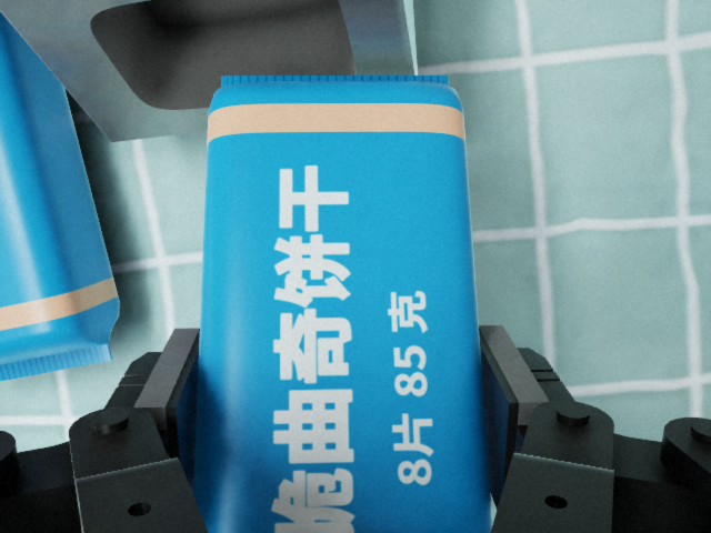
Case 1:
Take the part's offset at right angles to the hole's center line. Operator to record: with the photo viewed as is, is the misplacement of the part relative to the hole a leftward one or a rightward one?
Rightward
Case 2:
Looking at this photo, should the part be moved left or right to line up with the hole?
It should be moved left.
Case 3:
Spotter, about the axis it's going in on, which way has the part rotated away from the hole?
Clockwise
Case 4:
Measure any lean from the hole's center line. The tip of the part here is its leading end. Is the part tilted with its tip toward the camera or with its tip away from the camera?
It's tilted 6.8° with its tip toward the camera.
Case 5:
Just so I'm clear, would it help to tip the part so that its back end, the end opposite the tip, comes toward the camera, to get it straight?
Yes
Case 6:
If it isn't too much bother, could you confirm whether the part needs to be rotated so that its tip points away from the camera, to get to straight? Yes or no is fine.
Yes
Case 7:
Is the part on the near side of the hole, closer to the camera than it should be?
No
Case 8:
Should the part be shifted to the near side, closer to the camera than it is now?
Yes
